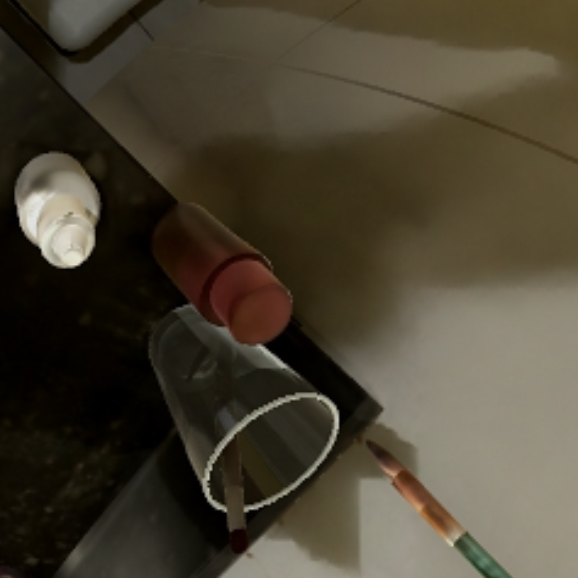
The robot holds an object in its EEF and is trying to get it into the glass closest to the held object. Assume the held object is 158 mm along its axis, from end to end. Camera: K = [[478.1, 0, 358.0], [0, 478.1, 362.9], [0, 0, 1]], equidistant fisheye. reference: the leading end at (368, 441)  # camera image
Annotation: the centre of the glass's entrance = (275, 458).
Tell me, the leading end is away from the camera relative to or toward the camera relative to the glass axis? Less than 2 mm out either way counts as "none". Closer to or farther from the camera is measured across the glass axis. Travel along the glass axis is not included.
toward
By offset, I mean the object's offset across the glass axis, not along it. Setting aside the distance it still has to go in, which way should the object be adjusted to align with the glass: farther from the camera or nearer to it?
Farther
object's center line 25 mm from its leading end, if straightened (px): (413, 487)
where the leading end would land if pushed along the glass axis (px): (322, 394)
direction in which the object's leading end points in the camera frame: [-0.58, -0.53, 0.62]
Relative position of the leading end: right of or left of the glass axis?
right
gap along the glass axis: 29.4 mm
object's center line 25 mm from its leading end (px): (411, 486)
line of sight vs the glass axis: 59 degrees
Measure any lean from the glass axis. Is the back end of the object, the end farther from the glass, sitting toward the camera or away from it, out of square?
Toward the camera
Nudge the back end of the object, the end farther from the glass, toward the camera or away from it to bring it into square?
Away from it
